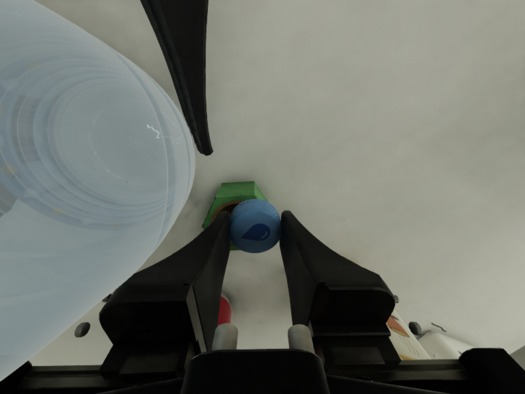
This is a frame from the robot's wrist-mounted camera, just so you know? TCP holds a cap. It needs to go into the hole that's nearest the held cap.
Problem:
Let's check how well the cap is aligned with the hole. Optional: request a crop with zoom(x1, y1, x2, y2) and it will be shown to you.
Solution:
zoom(170, 130, 310, 270)
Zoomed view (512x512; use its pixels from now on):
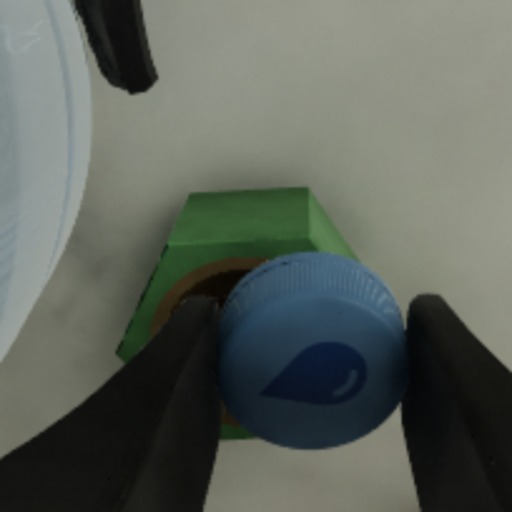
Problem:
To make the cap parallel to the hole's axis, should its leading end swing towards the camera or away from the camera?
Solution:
Away
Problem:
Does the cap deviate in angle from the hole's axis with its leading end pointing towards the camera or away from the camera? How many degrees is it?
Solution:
3° towards
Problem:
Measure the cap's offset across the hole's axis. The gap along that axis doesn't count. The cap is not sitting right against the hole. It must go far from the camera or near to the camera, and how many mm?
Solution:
Far from the camera, by 9 mm.
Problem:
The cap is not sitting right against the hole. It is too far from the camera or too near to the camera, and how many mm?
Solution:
Too near to the camera, by 9 mm.
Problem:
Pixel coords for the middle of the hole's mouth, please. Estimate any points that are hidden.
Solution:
(249, 346)
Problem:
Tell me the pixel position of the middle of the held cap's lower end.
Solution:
(311, 332)
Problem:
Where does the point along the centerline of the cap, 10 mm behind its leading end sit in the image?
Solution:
(313, 366)
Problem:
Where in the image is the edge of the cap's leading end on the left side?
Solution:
(218, 329)
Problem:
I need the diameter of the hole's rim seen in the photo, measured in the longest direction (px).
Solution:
172
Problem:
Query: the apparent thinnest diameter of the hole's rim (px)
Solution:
147
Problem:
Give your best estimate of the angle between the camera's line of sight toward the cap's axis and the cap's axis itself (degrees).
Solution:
33
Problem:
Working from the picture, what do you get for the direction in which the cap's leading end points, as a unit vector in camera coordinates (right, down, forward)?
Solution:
[-0.06, -0.43, 0.90]
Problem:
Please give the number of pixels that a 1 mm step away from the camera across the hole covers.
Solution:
4.6
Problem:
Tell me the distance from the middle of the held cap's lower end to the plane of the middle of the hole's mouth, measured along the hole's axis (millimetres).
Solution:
9
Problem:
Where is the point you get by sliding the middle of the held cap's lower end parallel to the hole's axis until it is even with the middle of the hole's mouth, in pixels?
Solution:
(310, 307)
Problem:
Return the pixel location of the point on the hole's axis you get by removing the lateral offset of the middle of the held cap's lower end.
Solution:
(246, 373)
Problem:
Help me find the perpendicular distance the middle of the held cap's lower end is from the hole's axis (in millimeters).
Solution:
14
